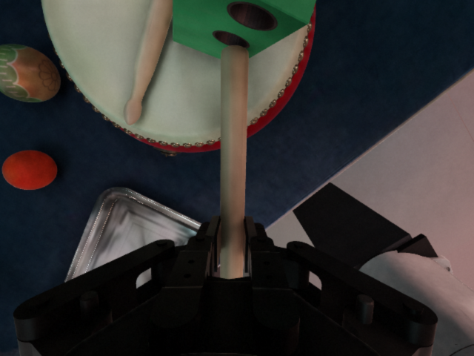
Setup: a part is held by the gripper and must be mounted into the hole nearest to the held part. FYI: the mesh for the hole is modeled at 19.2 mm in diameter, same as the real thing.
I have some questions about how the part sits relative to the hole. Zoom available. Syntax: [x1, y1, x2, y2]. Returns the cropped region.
[180, 0, 310, 130]
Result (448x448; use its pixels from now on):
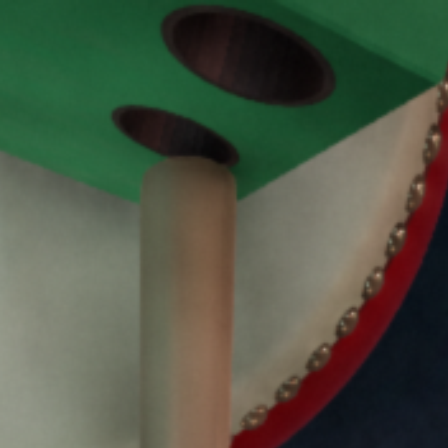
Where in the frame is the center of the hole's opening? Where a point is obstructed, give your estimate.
(175, 139)
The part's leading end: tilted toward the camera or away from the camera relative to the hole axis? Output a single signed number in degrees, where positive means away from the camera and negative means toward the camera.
3.4
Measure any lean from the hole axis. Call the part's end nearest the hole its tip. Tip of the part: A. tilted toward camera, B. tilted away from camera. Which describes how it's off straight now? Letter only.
B
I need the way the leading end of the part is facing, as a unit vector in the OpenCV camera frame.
[0.02, -0.98, -0.21]
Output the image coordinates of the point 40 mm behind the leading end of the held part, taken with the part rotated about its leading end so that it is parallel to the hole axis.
(129, 402)
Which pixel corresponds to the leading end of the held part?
(188, 166)
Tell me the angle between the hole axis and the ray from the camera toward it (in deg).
73.5 degrees
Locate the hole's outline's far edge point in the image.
(172, 156)
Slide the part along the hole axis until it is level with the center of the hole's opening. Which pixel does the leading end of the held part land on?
(192, 151)
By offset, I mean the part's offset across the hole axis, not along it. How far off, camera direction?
3 mm too far from the camera.
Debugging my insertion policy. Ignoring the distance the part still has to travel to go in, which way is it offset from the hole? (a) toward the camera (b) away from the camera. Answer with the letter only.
b
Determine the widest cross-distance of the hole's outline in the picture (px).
119 px
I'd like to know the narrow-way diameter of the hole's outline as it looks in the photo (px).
39 px
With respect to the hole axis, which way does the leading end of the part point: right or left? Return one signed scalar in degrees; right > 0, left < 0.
-14.6
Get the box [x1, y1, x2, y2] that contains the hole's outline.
[119, 109, 231, 164]
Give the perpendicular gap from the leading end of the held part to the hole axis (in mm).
5 mm
